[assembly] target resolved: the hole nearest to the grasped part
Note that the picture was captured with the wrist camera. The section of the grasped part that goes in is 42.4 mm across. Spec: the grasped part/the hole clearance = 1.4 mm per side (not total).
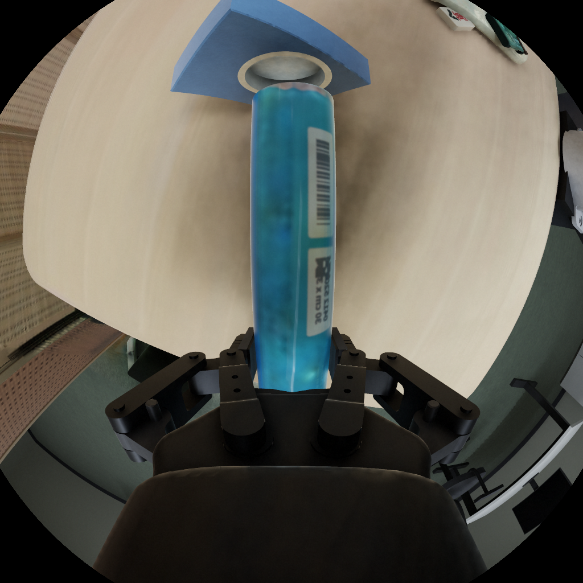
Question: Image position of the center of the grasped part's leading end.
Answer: (292, 99)
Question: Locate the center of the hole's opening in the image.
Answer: (284, 77)
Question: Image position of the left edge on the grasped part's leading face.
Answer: (252, 101)
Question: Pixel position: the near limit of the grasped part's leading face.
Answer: (293, 80)
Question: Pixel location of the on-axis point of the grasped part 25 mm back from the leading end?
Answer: (292, 140)
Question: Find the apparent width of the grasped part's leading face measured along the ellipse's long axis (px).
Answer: 80
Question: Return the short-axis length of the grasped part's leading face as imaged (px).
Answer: 34
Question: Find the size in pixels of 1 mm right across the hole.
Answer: 1.8
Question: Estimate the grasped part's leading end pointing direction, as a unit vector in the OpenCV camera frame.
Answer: [0.00, -0.94, -0.33]
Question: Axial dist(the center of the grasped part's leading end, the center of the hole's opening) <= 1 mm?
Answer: No
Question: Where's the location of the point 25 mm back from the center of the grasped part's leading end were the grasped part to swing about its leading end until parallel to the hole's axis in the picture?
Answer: (292, 140)
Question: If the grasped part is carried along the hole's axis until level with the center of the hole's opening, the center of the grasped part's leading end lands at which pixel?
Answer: (292, 72)
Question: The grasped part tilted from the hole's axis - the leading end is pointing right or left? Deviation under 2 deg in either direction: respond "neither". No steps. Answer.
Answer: neither
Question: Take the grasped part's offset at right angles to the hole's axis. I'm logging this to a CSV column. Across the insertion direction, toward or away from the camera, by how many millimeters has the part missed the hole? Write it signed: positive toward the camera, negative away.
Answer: 5.8
